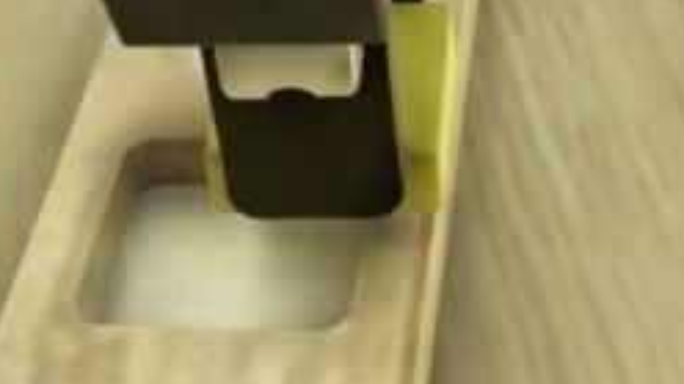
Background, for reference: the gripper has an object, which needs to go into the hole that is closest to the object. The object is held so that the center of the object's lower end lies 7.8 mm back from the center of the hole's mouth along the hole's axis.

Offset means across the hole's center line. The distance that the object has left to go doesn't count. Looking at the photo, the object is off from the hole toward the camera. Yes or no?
No
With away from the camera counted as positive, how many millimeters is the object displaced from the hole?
5.9 mm
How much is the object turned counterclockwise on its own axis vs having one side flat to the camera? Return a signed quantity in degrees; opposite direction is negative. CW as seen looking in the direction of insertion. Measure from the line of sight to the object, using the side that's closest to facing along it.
-11
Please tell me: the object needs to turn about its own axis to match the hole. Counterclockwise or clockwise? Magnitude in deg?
clockwise, 2°
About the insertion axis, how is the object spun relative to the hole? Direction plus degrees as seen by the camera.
CCW 2°
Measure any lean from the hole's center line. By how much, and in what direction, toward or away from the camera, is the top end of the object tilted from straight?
2° away from the camera
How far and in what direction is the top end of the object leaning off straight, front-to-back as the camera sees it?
2° away from the camera
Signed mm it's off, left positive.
-16.3 mm
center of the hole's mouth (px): (231, 228)
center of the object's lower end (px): (341, 136)
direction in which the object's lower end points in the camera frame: [0.06, 0.80, 0.60]
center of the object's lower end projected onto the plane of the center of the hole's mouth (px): (346, 179)
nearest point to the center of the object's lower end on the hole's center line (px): (223, 185)
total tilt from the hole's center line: 2°
